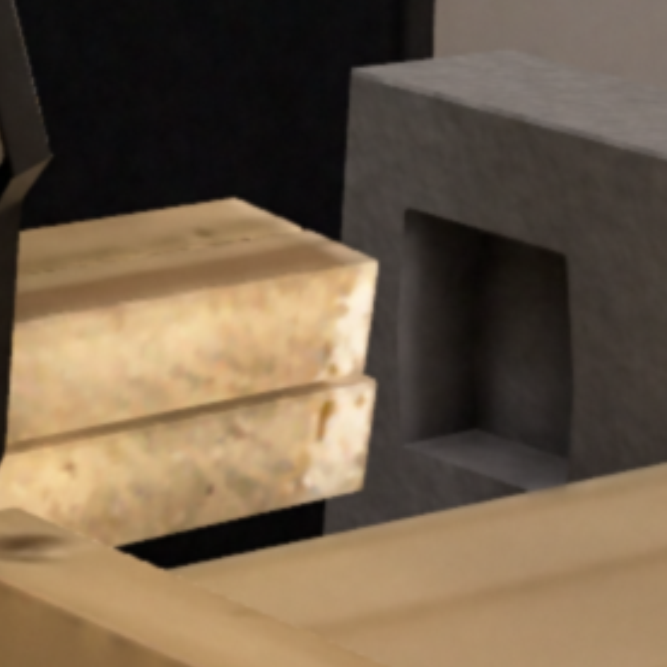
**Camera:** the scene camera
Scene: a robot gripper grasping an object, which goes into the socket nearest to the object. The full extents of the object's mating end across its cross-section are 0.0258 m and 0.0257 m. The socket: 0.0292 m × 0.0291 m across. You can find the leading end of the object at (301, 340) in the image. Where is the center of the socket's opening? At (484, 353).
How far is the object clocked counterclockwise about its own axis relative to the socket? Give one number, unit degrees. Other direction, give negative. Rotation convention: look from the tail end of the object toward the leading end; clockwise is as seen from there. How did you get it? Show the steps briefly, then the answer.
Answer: Across its leading end, its midline runs from (287, 449) to (315, 230)
Matched to the socket, that would run from (294, 452) to (307, 227)
So it's rolled about 5° clockwise
So: -5
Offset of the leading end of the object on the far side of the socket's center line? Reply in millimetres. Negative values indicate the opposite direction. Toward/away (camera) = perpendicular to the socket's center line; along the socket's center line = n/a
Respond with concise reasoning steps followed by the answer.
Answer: Leading end at (301, 340), socket at (484, 353)
Gap along the axis ≈ 32.5 mm
Pushed straight in, it lands at (505, 301)
Its miss has a component of 30.9 px toward the camera
Scale that way ≈ 6.03 px/mm
Offset = 30.9 / 6.03 = 5.1 mm
So: -5.1
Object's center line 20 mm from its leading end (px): (164, 367)
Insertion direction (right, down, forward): [0.66, -0.15, 0.74]
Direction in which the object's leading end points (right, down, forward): [0.65, -0.15, 0.74]
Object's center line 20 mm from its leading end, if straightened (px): (163, 367)
